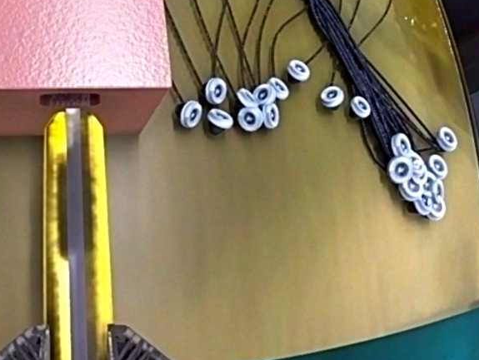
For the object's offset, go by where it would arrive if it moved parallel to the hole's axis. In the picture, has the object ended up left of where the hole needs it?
No

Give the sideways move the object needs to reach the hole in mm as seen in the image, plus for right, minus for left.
-1.0 mm

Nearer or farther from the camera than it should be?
nearer

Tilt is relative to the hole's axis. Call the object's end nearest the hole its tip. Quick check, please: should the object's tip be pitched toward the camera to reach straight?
Yes

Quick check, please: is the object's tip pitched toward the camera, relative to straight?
No
